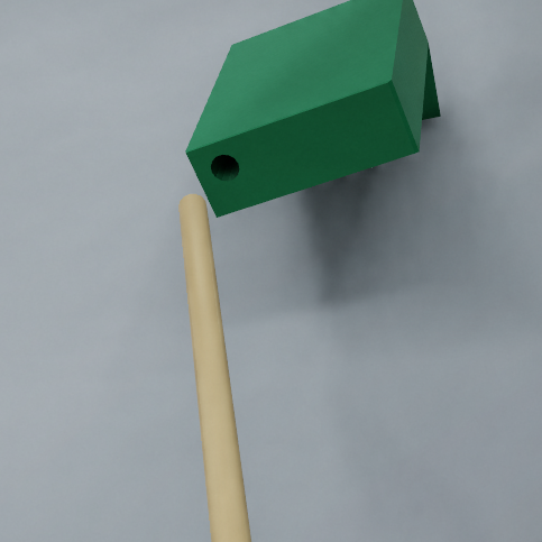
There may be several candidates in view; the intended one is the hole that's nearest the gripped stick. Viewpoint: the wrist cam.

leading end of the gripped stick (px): (192, 205)
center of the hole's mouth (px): (225, 167)
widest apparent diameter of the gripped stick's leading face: 28 px
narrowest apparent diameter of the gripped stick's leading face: 24 px
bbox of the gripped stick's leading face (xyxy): [178, 192, 206, 217]
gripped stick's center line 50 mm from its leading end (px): (213, 385)
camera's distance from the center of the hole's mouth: 25.3 cm
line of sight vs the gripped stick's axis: 29.9 deg
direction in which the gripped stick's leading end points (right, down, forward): [-0.06, -0.59, 0.81]
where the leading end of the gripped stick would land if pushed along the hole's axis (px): (222, 127)
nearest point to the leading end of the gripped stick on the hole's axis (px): (195, 248)
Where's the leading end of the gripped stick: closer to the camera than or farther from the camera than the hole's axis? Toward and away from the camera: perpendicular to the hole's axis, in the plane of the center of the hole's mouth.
closer
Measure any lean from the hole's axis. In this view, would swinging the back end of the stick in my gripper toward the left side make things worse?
No
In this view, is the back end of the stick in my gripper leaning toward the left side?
No
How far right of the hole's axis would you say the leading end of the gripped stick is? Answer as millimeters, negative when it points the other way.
-3.1
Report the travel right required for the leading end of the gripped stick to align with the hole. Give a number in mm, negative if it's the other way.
3.1
